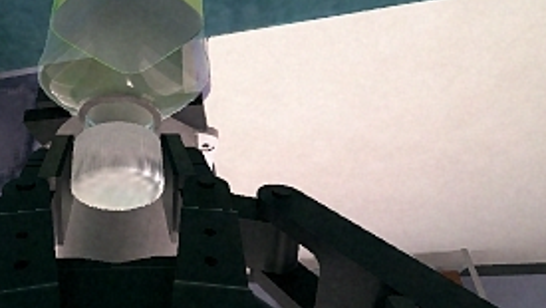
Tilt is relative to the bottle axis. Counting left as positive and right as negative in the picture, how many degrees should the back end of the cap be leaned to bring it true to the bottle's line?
3°

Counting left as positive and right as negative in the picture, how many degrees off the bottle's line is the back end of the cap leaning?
-3°

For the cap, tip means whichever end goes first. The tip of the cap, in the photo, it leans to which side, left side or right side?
left

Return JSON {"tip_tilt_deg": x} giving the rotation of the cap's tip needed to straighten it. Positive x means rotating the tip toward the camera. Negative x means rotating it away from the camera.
{"tip_tilt_deg": 4}
